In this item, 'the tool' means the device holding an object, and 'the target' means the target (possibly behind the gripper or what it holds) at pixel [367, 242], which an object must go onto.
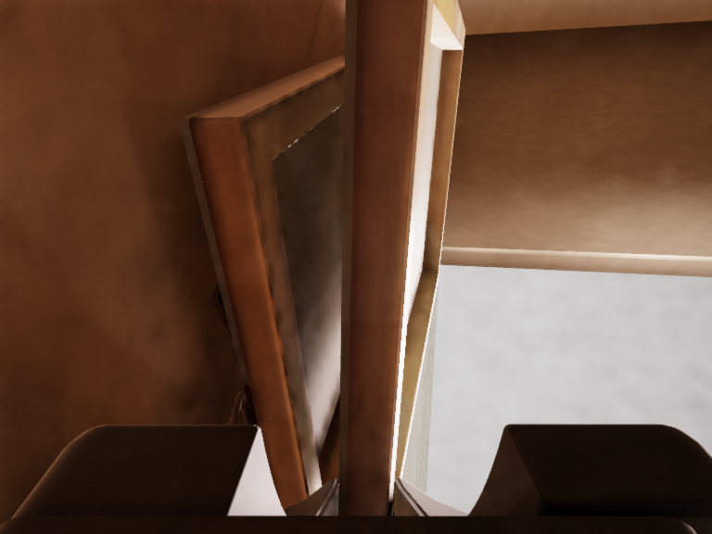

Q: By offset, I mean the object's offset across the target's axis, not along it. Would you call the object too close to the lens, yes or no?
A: Yes
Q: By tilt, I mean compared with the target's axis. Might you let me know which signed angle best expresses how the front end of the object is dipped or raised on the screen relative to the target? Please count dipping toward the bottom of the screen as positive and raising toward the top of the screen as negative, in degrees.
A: -4°
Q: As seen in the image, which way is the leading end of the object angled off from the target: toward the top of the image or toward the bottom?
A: top
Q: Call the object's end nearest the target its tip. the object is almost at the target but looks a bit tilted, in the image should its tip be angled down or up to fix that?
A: its tip should be angled down.
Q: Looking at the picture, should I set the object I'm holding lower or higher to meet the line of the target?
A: lower
